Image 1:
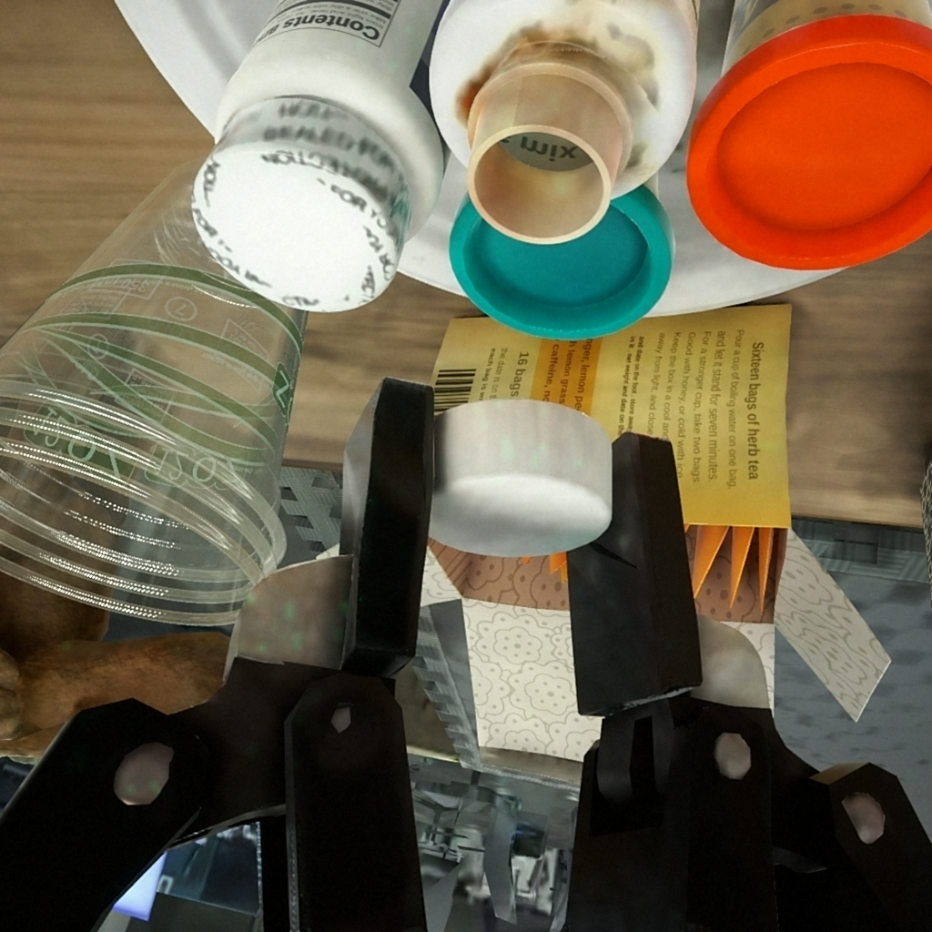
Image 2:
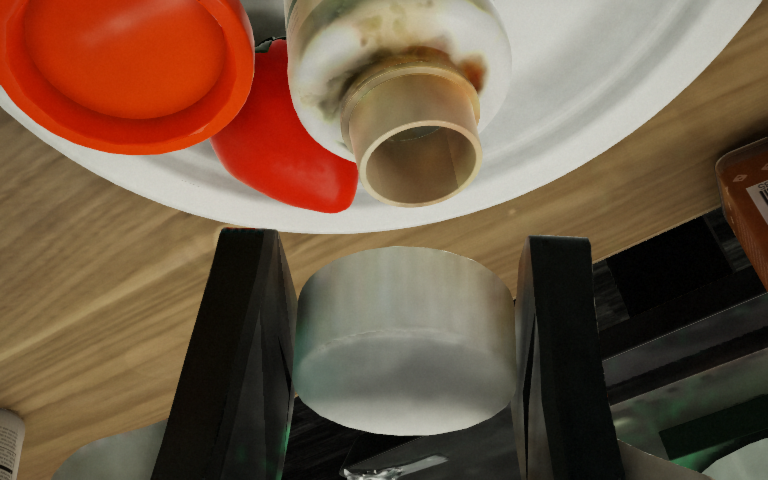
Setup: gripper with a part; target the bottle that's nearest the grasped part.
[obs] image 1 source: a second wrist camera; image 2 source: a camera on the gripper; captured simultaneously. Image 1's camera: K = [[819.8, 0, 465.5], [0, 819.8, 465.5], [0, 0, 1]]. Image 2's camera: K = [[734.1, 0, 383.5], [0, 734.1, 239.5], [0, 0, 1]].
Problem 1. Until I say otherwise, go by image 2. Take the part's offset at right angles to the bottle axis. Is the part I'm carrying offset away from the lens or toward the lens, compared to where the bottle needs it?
It's offset toward the lens.

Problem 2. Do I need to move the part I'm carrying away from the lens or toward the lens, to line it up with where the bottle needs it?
I need to move it away from the lens.

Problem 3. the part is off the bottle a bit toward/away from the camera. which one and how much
toward, 14 mm

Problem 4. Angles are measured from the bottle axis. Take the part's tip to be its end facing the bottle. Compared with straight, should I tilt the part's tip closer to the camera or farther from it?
Closer to the camera.

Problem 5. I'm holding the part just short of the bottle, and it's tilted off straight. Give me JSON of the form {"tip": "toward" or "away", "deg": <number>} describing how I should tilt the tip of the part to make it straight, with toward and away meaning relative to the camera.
{"tip": "toward", "deg": 2}

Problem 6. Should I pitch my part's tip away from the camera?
No.

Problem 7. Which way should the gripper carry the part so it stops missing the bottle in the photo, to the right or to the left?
It should carry it to the right.

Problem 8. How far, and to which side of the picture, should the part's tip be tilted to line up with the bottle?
10° to the left

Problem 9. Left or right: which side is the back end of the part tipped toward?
Left
